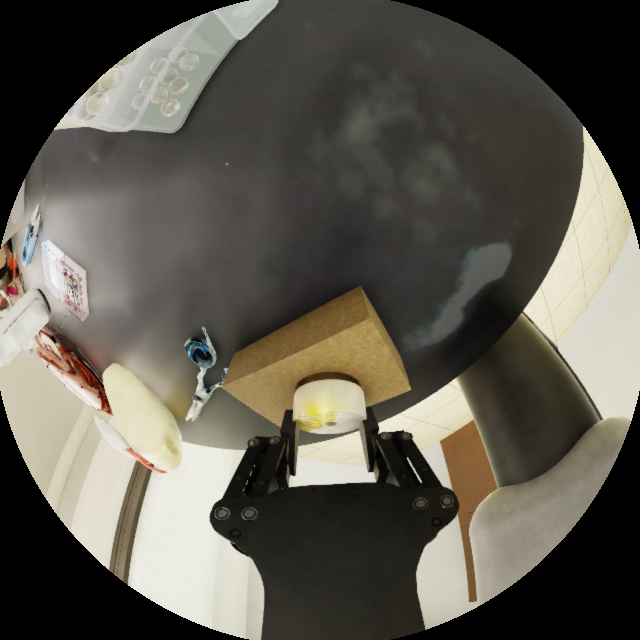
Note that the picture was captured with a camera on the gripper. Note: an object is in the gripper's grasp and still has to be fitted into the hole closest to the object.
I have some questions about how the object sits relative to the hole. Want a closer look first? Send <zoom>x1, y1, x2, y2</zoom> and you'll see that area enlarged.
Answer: <zoom>260, 310, 380, 430</zoom>
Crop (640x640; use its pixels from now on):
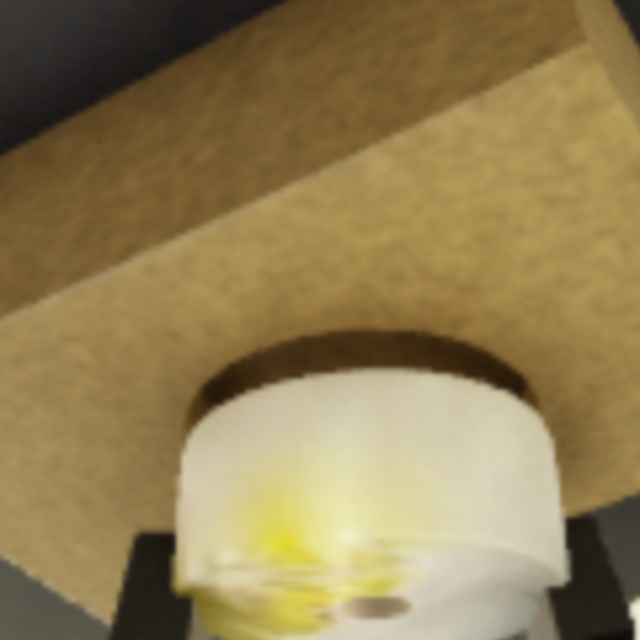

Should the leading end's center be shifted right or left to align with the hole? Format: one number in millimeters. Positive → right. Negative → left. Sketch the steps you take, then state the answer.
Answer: Leading end at (367, 458), hole at (364, 442)
Gap along the axis ≈ 4.5 mm
Pushed straight in, it lands at (366, 425)
Its miss has a component of 2.8 px right
Scale that way ≈ 8.69 px/mm
Offset = 2.8 / 8.69 = 0.3 mm
Answer: -0.3

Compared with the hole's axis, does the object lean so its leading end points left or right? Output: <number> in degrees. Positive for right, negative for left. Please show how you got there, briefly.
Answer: Leading end at (367, 458)
10 mm back along its center line: (370, 539)
If it were straight, that would be at (369, 533)
The difference has a component of 0.7 px right
At about 9.36 px/mm, that's 0.7 / 9.36 = 0.1 mm
Its tail end leans asin(0.1 / 10) = 1° that way, so its leading end points left
Answer: -1

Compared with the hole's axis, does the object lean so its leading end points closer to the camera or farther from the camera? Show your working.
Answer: If it were straight, the object would be seen about 56° from end-on
It's seen about 64° from end-on
Its tail end leans 64 - 56 = 8° farther from the camera, so its leading end points closer to the camera
Answer: Closer

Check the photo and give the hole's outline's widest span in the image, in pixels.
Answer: 361 px

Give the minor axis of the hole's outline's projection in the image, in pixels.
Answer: 203 px

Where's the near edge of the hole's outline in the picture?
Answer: (361, 326)

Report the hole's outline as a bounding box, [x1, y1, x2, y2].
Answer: [183, 328, 544, 532]

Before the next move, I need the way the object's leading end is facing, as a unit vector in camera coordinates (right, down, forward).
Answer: [-0.01, -0.70, 0.71]

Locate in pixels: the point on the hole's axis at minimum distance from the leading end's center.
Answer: (365, 474)
